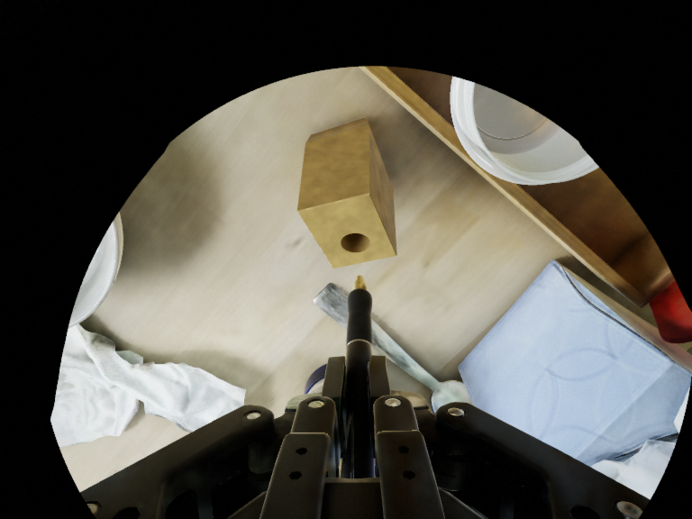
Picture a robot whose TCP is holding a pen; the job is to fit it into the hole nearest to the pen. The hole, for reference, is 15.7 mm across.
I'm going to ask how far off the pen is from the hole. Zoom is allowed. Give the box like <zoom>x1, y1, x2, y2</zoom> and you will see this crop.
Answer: <zoom>240, 200, 420, 380</zoom>
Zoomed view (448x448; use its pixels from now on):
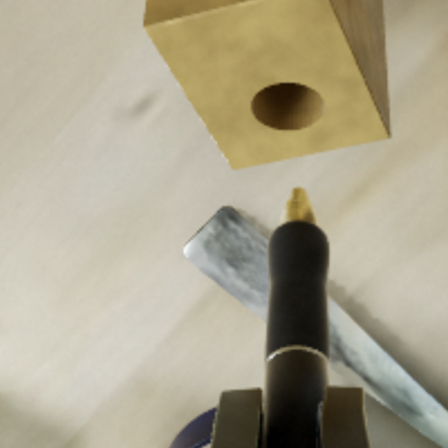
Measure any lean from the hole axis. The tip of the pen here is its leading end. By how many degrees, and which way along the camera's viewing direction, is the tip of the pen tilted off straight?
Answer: 13° away from the camera
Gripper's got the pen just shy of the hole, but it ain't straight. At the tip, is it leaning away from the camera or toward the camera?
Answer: Away
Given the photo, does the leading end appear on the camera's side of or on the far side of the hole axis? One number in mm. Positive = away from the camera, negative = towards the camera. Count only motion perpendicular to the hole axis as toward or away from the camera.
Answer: +2
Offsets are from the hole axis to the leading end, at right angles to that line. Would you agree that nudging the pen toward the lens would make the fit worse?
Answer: No
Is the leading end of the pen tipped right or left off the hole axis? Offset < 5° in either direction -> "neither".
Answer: neither
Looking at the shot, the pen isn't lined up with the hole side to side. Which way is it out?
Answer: Right
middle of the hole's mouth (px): [288, 107]
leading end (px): [299, 191]
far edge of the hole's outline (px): [287, 130]
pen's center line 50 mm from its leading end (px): [297, 385]
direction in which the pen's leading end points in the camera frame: [0.03, -0.63, 0.78]
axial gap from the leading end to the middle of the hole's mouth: 21 mm
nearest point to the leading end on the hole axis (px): [287, 184]
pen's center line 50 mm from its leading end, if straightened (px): [297, 419]
